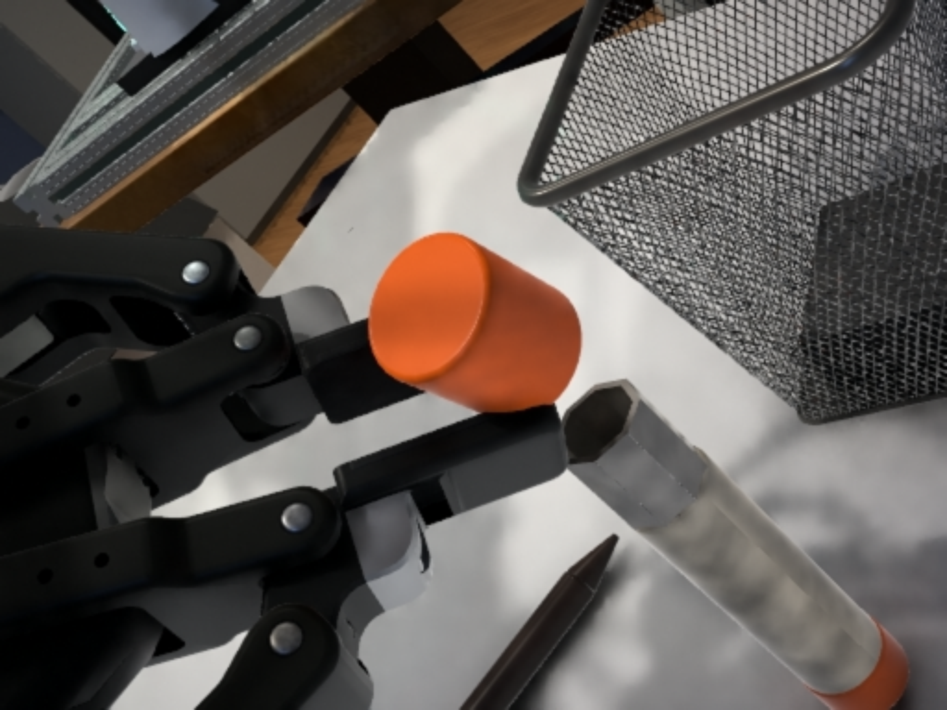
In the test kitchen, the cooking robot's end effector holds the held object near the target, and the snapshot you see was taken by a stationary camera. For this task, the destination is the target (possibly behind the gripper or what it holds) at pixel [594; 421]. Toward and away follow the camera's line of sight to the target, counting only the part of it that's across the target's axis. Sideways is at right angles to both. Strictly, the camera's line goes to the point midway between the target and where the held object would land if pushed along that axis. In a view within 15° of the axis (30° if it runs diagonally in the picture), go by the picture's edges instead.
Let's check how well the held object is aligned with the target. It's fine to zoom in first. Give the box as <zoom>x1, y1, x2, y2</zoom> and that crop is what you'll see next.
<zoom>310, 150, 710, 550</zoom>
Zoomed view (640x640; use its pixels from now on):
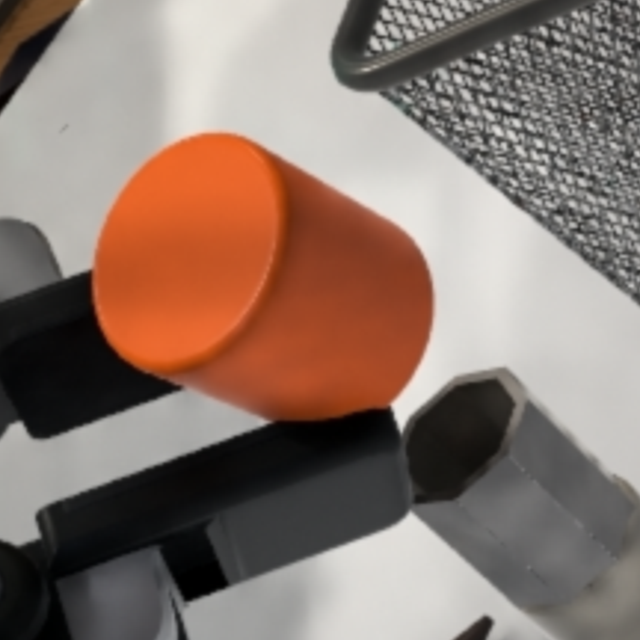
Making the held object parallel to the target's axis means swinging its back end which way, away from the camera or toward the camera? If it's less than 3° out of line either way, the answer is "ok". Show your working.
If it were straight, the held object would be seen about 61° from end-on
It's seen about 39° from end-on
Its back end leans 61 - 39 = 22° toward the camera, so its leading end points away from the camera
Final answer: away
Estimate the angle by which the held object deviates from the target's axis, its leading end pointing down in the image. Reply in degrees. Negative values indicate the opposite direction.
-11
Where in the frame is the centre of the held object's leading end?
(340, 325)
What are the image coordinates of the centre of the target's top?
(455, 435)
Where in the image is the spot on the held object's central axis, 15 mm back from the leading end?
(255, 283)
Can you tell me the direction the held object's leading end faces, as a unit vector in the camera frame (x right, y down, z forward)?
[0.60, 0.28, 0.75]
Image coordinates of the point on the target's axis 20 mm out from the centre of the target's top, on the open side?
(342, 326)
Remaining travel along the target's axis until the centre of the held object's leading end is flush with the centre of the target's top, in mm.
20.1 mm
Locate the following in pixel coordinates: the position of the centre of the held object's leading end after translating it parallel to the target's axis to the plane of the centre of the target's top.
(454, 435)
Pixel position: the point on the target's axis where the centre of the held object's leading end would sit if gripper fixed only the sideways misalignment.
(341, 325)
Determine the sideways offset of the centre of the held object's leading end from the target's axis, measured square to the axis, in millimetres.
0.1 mm
